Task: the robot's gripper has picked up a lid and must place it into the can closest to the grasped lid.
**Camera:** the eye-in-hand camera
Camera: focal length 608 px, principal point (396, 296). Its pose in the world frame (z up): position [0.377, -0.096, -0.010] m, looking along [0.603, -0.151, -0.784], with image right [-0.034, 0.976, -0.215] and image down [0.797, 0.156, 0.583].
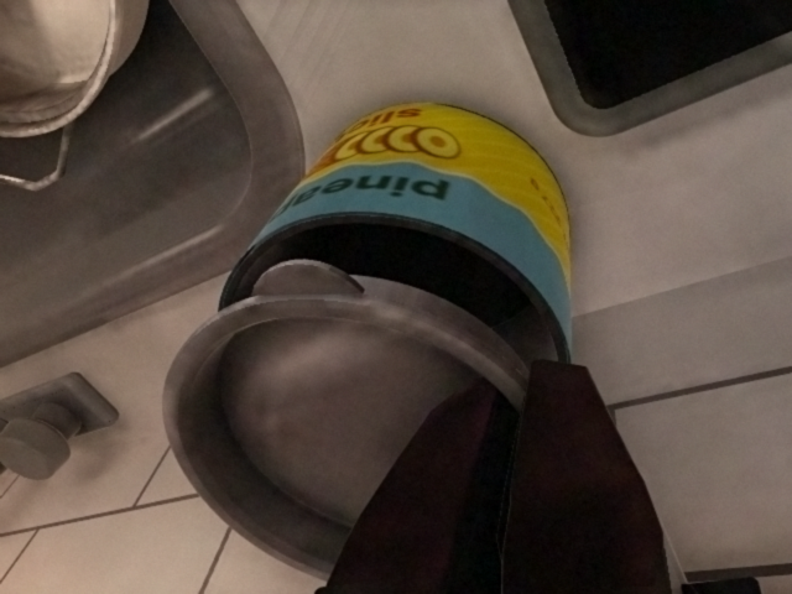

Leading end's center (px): (372, 420)
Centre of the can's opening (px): (385, 371)
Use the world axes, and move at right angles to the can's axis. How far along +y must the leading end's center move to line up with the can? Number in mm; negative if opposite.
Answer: 0
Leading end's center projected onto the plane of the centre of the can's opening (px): (382, 388)
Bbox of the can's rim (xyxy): [227, 223, 560, 479]
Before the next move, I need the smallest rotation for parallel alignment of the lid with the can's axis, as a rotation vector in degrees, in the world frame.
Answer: [-1, 3, 0]
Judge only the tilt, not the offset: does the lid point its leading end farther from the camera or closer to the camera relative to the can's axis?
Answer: Farther
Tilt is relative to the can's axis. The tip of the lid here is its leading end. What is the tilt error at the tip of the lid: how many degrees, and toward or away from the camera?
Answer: 3° away from the camera
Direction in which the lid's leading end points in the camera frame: [0.22, -0.54, 0.81]
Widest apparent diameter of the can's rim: 340 px
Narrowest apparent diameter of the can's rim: 243 px
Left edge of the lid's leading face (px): (212, 363)
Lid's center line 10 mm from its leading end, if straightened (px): (357, 466)
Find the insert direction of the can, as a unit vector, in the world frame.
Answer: [0.00, 0.00, -1.00]
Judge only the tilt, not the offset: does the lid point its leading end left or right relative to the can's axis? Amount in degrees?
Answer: Right, 1°
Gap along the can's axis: 8 mm
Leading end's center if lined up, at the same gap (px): (375, 403)
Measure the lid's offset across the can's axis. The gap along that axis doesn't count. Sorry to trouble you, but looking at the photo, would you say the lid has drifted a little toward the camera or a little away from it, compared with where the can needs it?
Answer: away
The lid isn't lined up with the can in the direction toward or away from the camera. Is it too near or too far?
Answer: Too far
